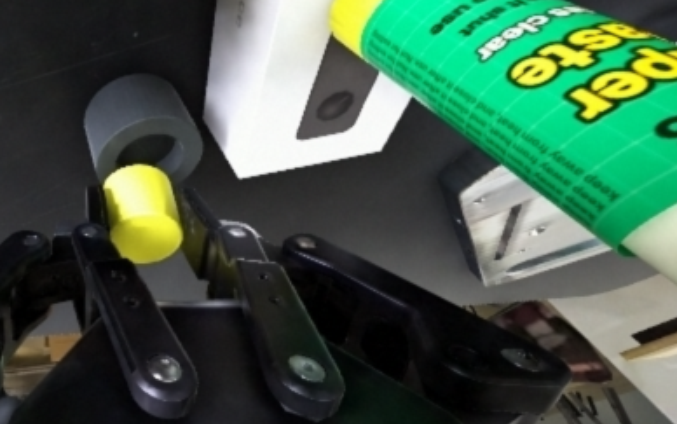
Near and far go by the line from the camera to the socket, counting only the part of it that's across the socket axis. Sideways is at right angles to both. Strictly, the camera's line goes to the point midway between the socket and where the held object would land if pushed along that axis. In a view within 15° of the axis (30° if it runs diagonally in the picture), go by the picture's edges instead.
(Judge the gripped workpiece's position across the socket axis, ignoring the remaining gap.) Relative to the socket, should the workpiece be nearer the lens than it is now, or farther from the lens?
Nearer
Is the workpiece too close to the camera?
No.
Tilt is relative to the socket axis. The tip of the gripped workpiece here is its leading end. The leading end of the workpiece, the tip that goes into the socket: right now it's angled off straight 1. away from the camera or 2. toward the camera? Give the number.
1
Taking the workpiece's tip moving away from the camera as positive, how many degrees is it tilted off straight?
8°
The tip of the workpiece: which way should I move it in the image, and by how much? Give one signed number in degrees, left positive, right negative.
5°
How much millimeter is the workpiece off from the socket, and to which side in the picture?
10.2 mm to the left
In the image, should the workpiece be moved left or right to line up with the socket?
Right
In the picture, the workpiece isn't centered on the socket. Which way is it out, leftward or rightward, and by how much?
Leftward, 10.2 mm
